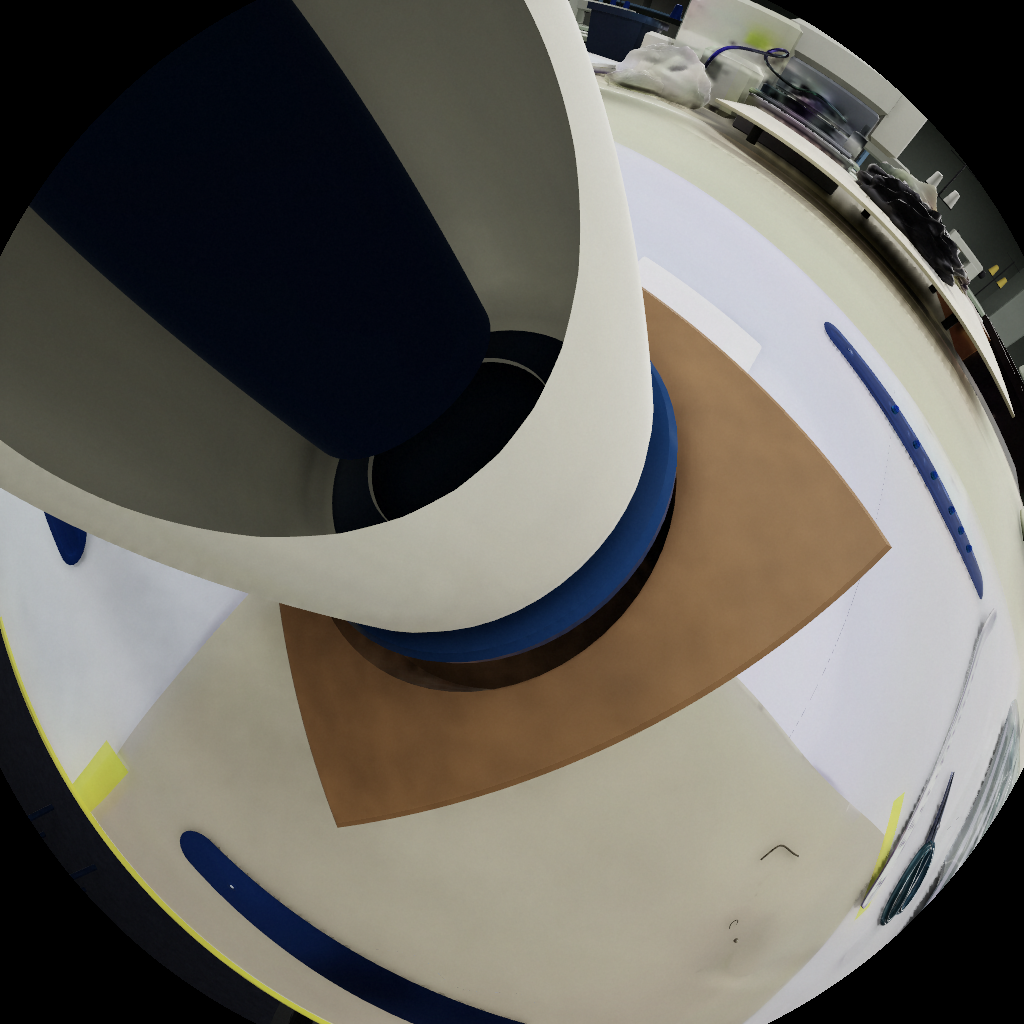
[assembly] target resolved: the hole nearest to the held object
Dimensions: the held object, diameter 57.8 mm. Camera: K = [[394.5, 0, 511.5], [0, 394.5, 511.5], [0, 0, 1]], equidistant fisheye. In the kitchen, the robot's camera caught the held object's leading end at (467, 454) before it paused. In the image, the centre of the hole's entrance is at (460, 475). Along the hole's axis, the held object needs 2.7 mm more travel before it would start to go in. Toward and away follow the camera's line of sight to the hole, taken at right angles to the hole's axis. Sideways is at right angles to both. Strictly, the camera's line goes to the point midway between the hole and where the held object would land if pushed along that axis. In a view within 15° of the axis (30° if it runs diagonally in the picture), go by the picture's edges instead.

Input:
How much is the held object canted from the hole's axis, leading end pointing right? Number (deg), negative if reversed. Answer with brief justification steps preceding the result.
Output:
Leading end at (467, 454)
30 mm back along its center line: (335, 300)
If it were straight, that would be at (334, 301)
The difference has a component of 1.4 px right
At about 10.78 px/mm, that's 1.4 / 10.78 = 0.1 mm
Its tail end leans asin(0.1 / 30) = 0° that way
Answer: 0
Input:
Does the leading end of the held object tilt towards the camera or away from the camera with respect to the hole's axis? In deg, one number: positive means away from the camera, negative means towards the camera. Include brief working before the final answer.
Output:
If it were straight, the held object would be seen about 41° from end-on
It's seen about 41° from end-on
Its tail end leans 41 - 41 = 0°
Answer: 0
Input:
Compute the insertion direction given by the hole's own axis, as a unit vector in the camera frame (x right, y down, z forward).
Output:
[0.34, 0.37, 0.86]
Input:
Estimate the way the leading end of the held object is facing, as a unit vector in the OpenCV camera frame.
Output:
[0.33, 0.38, 0.86]
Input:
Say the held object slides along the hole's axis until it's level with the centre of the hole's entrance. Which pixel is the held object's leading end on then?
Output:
(475, 463)
